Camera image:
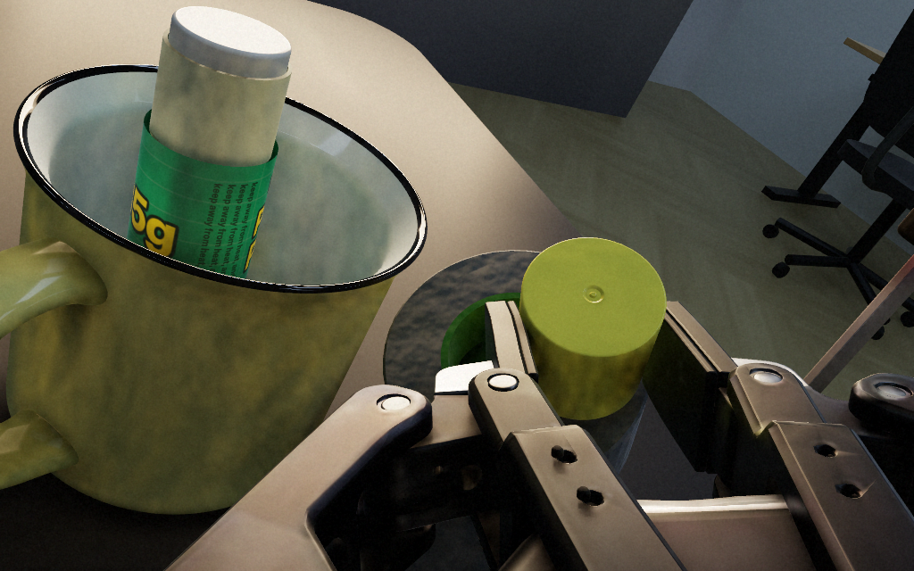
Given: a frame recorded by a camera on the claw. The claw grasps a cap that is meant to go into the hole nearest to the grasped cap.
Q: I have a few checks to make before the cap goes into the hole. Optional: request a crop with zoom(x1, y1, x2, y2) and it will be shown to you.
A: zoom(410, 161, 820, 571)
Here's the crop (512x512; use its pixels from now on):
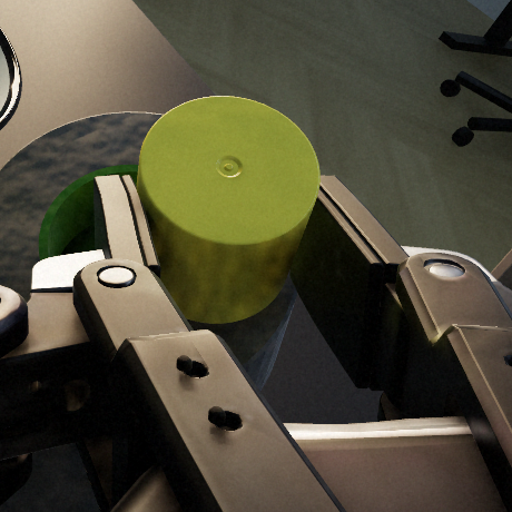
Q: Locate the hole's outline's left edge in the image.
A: [48, 233]
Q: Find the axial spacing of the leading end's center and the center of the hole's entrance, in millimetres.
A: 5.2 mm
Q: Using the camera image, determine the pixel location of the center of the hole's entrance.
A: [132, 241]
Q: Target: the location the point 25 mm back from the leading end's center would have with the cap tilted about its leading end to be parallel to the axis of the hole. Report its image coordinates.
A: [220, 177]
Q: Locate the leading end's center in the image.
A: [209, 251]
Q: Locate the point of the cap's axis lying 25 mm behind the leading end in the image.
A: [226, 179]
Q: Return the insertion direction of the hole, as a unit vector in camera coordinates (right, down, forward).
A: [0.05, 0.58, 0.81]
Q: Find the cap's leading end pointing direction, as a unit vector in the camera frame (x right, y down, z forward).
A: [0.02, 0.57, 0.82]
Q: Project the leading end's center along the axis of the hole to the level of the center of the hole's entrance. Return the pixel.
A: [207, 264]
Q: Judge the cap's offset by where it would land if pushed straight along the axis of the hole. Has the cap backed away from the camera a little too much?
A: No
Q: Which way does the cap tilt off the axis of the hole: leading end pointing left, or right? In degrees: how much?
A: left, 2.2°
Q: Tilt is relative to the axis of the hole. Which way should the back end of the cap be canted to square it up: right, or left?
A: It should be canted left.
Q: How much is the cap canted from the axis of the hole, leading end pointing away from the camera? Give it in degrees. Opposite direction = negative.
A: 0.6
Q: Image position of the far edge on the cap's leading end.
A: [213, 185]
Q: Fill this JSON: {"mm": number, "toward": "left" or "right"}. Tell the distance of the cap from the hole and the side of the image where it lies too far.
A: {"mm": 15.0, "toward": "right"}
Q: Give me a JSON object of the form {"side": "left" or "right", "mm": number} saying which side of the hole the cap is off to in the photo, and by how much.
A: {"side": "right", "mm": 15.0}
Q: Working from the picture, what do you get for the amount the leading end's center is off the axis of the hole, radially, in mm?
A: 15.4 mm
